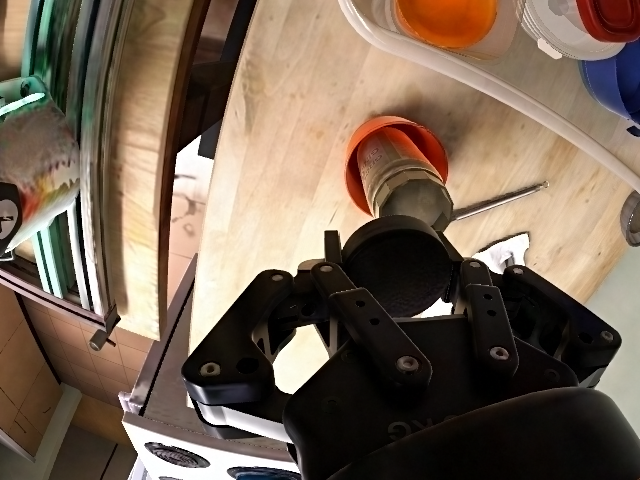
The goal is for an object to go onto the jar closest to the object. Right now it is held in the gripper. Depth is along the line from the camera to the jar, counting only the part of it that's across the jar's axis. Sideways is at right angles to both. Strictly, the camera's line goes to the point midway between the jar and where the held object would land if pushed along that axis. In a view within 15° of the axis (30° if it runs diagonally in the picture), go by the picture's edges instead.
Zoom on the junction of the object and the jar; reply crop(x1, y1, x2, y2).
crop(220, 100, 450, 330)
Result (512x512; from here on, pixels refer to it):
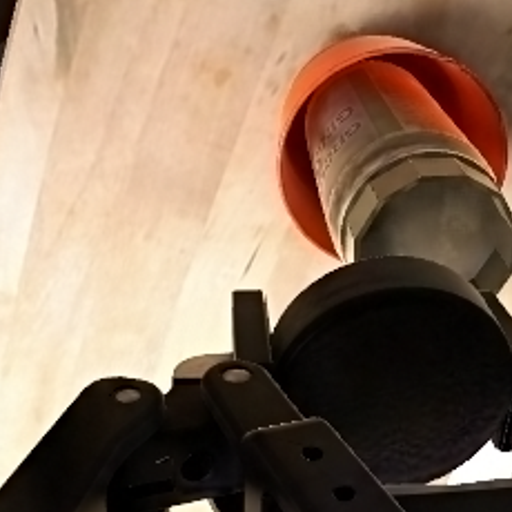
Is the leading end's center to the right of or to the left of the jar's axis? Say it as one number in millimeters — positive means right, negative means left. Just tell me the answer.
-21
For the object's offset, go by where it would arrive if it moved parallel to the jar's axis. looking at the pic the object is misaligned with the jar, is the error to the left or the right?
to the left
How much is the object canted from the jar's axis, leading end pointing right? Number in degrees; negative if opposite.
-1.6
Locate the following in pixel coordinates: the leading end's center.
[382, 360]
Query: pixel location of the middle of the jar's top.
[438, 255]
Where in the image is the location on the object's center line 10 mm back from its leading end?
[391, 388]
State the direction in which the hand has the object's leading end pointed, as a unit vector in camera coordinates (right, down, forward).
[0.00, -0.48, 0.88]
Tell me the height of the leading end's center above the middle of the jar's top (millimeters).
32
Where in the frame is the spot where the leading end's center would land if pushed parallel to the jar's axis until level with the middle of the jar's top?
[357, 282]
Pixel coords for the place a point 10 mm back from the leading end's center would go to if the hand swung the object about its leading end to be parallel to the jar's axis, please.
[391, 391]
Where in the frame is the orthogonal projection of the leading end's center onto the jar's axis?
[476, 329]
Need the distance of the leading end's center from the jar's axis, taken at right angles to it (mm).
21
